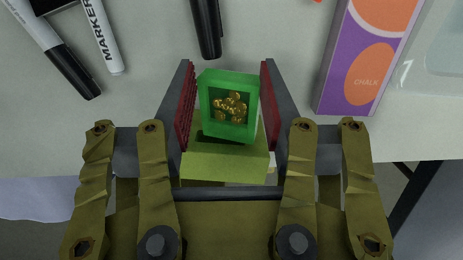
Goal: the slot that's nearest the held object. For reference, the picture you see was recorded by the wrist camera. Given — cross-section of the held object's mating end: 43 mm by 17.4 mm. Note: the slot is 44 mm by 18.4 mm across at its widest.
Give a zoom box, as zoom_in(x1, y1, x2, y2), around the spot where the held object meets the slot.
zoom_in(170, 60, 310, 200)
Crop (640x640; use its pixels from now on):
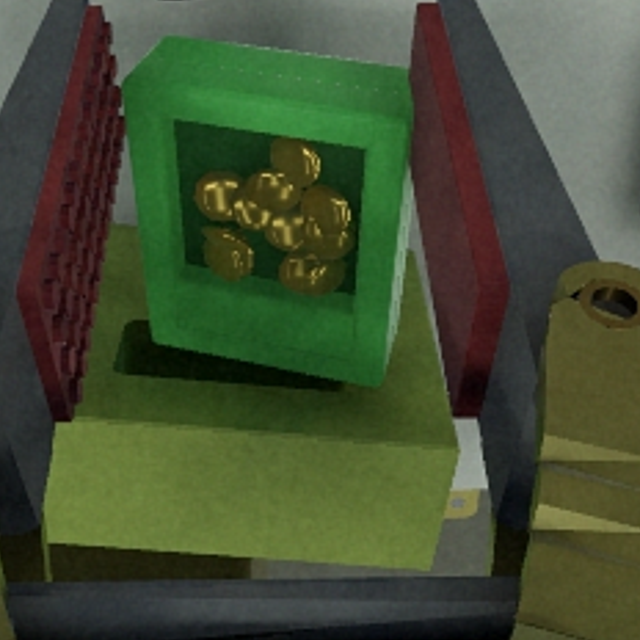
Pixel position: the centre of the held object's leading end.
(275, 337)
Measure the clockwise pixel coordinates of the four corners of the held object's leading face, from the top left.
(182, 288), (397, 330), (380, 393), (150, 346)
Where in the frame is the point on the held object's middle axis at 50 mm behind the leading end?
(275, 96)
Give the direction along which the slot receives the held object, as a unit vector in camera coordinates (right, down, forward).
[-0.09, 0.84, 0.53]
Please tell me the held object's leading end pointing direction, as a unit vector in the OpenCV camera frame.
[0.00, 0.74, 0.68]
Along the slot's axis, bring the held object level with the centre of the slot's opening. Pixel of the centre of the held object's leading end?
(273, 356)
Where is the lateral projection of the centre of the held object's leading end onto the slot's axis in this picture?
(238, 335)
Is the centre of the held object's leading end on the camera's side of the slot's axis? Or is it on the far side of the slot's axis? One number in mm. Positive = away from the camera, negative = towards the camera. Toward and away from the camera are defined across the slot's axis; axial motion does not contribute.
0.3
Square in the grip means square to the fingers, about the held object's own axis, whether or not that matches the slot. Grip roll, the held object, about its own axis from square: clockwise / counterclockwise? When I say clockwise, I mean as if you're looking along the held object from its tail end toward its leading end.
Clockwise
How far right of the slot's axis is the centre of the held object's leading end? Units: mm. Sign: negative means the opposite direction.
6.8
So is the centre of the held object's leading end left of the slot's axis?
No
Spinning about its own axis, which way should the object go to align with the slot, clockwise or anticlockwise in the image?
It should go anticlockwise.
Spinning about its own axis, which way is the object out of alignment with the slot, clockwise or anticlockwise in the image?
It's out clockwise.
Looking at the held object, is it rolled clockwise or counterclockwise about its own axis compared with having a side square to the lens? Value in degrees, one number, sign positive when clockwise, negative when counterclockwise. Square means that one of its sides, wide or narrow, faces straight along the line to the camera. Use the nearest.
16
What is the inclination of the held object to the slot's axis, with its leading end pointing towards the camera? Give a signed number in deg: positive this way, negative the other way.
-10
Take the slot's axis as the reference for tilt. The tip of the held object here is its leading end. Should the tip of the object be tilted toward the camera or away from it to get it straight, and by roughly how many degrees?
Toward the camera, 10°
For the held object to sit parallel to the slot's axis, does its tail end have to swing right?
Yes
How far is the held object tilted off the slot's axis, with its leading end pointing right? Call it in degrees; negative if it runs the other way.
5
